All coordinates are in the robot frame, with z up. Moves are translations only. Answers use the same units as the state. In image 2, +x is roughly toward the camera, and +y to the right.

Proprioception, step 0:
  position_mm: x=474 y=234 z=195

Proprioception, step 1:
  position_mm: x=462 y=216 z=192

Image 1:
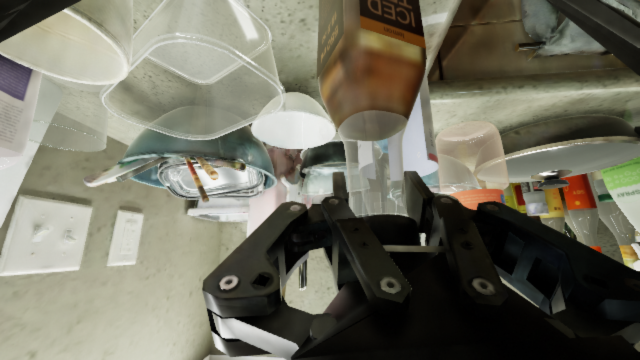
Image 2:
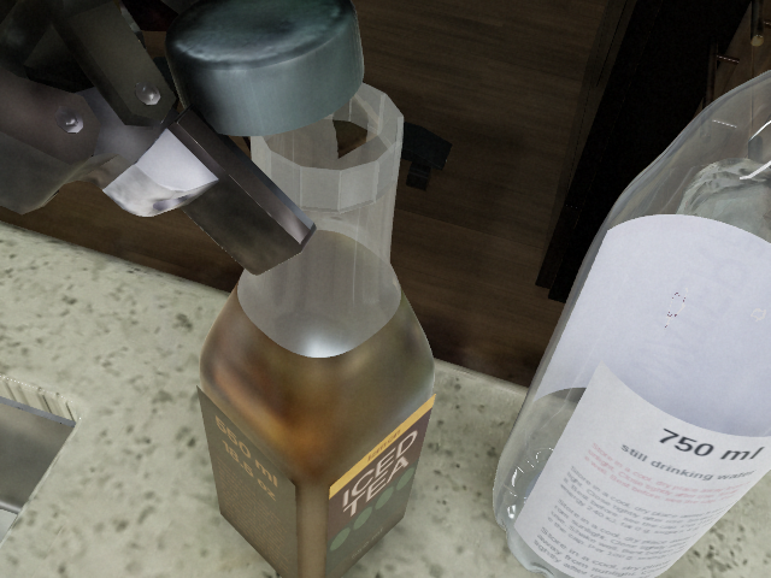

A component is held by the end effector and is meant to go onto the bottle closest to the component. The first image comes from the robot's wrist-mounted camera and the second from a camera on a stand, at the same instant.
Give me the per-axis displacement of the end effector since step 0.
x=-12 y=-18 z=-3
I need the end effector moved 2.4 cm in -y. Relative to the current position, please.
x=0 y=-24 z=0
